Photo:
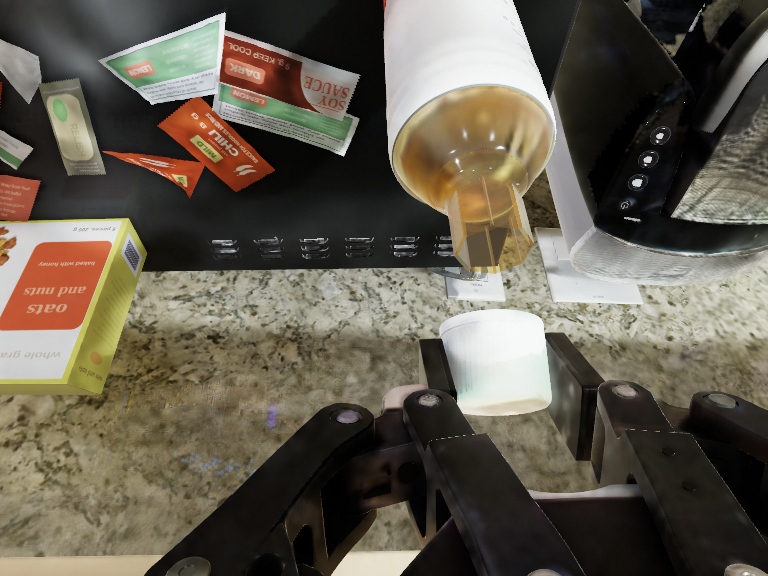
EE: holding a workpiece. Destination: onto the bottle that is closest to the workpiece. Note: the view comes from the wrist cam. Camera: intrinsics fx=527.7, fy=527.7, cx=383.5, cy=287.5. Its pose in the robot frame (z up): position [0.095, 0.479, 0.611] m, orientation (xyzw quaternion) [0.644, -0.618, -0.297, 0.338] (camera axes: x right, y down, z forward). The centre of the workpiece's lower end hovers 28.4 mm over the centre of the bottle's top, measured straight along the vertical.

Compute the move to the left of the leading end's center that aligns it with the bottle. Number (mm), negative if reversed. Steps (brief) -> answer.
Leading end at (490, 327), bottle at (493, 250)
Gap along the axis ≈ 28.4 mm
Pushed straight on, it lands at (477, 257)
Its miss has a component of 17.3 px to the left
Scale that way ≈ 2.99 px/mm
Offset = 17.3 / 2.99 = 5.8 mm
Answer: -5.8

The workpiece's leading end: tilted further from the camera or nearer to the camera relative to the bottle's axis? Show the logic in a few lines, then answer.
If it were straight, the workpiece would be seen about 59° from end-on
It's seen about 70° from end-on
Its back end leans 70 - 59 = 11° further from the camera, so its leading end points nearer to the camera
Answer: nearer

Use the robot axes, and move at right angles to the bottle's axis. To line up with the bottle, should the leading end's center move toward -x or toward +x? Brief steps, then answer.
Move to the right ≈ 5.8 mm, along [0.33, -0.95, 0.00]
Move further from the camera ≈ -1.8 mm, along [-0.95, -0.33, 0.00]
x: 5.8 × 0.33 + -1.8 × -0.95 = 3.6 mm
Answer: +x

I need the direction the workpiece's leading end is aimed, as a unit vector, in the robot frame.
[0.22, -0.04, -0.98]

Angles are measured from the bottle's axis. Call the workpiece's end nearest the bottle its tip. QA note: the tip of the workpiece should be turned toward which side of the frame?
Left

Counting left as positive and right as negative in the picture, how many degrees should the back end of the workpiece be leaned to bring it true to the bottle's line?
-6°

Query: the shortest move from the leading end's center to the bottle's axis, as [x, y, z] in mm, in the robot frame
[3.6, -4.9, 0.0]

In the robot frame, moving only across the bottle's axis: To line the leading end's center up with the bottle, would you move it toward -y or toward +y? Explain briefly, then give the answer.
Move to the right ≈ 5.8 mm, along [0.33, -0.95, 0.00]
Move further from the camera ≈ -1.8 mm, along [-0.95, -0.33, 0.00]
y: 5.8 × -0.95 + -1.8 × -0.33 = -4.9 mm
Answer: -y

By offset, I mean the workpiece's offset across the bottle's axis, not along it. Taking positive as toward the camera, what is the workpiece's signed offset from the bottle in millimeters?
-1.8 mm

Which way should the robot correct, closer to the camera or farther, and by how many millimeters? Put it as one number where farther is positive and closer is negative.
-1.8 mm

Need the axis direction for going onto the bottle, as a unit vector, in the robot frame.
[0.00, 0.00, -1.00]

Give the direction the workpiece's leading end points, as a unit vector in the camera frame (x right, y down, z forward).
[0.02, -0.91, 0.41]

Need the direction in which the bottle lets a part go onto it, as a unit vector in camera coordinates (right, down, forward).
[-0.04, -0.80, 0.60]

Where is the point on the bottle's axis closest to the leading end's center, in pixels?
(508, 320)

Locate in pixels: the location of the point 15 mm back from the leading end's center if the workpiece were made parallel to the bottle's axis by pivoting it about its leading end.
(498, 370)
